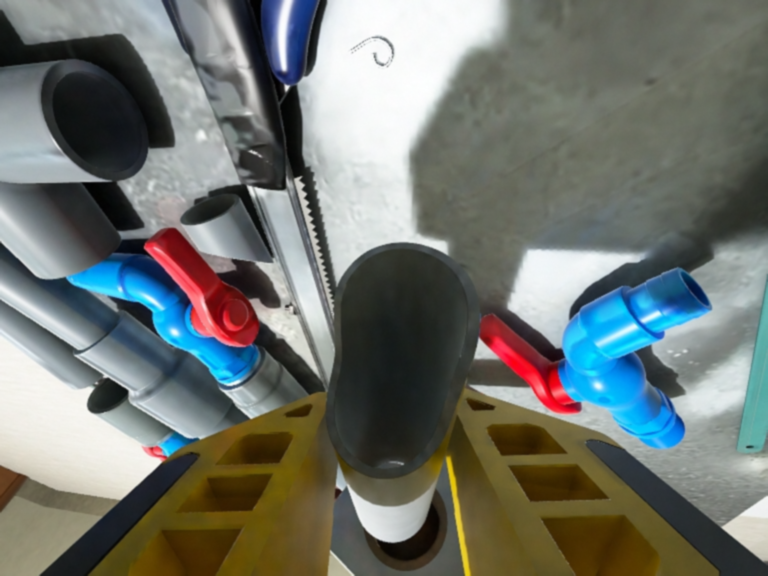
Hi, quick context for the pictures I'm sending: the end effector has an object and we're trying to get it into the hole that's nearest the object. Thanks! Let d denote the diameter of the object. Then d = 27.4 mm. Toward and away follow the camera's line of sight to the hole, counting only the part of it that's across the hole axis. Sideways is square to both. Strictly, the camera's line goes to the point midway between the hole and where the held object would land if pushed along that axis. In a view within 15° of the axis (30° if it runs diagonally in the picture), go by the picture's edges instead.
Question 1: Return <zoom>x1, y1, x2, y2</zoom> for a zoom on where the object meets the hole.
<zoom>210, 236, 550, 576</zoom>
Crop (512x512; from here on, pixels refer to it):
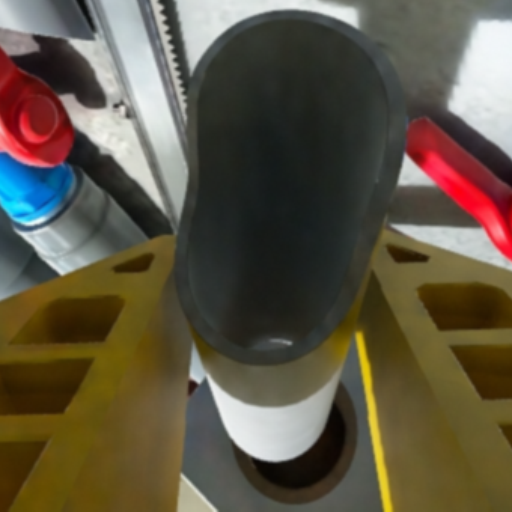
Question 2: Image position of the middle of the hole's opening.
[293, 424]
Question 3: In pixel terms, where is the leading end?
[274, 393]
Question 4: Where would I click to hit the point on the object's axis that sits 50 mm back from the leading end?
[272, 321]
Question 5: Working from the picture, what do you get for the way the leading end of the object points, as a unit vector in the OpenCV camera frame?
[0.02, 0.69, 0.73]
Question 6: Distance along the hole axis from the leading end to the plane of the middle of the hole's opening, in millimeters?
21.3 mm
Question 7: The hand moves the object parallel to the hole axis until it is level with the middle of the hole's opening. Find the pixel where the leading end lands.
[284, 419]
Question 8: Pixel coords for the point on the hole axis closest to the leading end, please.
[284, 398]
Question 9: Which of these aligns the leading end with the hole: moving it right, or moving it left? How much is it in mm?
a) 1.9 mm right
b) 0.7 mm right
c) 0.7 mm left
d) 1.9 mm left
a
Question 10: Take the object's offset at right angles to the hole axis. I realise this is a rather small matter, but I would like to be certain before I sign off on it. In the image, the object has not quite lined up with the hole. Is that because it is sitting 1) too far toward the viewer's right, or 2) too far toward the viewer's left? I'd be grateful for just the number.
2
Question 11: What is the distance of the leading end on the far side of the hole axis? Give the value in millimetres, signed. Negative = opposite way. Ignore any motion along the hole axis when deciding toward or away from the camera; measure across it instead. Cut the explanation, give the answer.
1.9
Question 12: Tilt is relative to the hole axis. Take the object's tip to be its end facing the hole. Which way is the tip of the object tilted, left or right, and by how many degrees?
Left, 5 degrees
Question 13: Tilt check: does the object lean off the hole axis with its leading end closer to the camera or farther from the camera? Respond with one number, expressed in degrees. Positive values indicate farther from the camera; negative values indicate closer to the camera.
6
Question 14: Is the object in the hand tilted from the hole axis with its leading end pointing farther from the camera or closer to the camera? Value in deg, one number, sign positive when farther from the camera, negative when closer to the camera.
6
